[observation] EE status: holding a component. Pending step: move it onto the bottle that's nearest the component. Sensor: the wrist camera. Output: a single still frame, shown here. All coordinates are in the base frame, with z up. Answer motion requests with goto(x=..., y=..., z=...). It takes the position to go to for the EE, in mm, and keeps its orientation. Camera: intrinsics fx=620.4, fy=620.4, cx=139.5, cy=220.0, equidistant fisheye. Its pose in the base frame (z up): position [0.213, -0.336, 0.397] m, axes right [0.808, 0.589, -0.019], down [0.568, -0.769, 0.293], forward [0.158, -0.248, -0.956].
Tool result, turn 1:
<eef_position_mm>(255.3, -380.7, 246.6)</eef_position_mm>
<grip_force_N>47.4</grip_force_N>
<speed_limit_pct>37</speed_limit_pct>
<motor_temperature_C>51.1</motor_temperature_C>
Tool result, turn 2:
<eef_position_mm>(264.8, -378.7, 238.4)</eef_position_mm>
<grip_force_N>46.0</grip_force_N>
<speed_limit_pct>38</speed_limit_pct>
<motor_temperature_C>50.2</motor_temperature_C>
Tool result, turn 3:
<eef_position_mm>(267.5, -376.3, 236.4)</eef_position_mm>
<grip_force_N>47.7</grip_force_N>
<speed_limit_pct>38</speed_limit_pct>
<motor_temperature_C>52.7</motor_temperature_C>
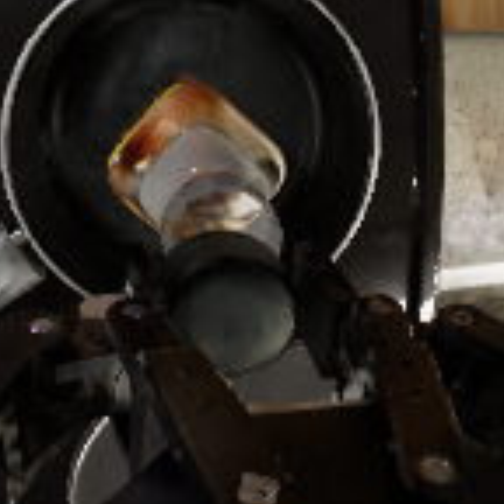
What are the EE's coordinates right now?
(267.5, -376.3, 236.4)

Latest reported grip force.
47.7 N

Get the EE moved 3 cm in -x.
goto(x=237.5, y=-376.3, z=236.4)
